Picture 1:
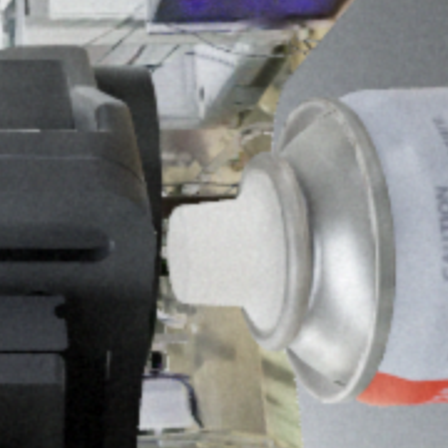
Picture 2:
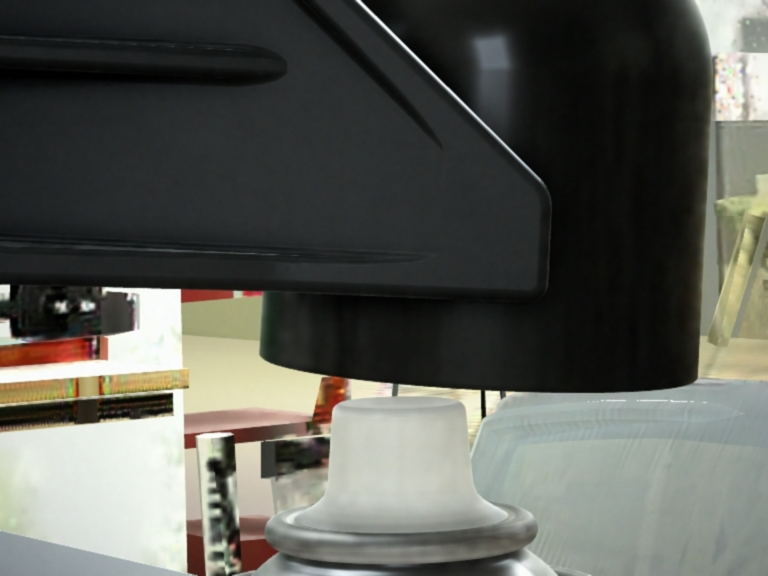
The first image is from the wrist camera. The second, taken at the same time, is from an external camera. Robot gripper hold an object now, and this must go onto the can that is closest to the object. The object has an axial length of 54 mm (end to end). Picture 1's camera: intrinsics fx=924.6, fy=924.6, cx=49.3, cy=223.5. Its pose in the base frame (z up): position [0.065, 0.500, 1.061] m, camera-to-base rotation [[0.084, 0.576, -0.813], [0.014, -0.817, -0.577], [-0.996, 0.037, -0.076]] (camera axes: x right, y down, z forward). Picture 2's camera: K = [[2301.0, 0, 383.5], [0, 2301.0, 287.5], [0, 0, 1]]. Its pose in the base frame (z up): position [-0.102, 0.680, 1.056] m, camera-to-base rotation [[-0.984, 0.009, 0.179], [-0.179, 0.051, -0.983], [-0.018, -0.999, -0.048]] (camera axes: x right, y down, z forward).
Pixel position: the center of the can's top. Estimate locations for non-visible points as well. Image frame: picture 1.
[176, 255]

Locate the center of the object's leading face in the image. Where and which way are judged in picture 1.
[140, 219]

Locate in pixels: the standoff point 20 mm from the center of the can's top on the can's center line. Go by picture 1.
[55, 260]

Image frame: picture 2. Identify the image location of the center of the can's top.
[397, 401]

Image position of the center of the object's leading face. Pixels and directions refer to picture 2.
[477, 365]

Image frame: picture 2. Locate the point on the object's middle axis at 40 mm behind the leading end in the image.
[495, 29]

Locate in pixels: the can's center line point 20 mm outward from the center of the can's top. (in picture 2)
[394, 235]

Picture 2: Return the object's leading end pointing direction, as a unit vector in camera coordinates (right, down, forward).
[-0.05, 1.00, 0.07]

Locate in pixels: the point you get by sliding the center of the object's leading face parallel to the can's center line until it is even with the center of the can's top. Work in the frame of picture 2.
[478, 402]

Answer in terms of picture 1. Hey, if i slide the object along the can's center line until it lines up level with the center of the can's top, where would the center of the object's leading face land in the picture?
[165, 218]

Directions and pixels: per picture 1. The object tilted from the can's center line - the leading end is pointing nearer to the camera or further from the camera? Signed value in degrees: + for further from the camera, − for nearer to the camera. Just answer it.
-3.0

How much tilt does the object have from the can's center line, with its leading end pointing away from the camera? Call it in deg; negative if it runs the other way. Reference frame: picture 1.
-3.0

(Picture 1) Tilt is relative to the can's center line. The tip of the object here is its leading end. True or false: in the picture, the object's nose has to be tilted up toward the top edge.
True

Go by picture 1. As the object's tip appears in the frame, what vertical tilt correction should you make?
Tip tilted up

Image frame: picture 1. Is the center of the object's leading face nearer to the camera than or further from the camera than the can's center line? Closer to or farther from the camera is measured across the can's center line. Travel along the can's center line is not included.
further

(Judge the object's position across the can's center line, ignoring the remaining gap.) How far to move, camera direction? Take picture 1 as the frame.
7.5 mm toward the camera.

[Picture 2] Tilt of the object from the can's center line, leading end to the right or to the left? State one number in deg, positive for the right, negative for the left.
-4.0

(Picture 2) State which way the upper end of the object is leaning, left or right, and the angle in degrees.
Right, 4.0 degrees
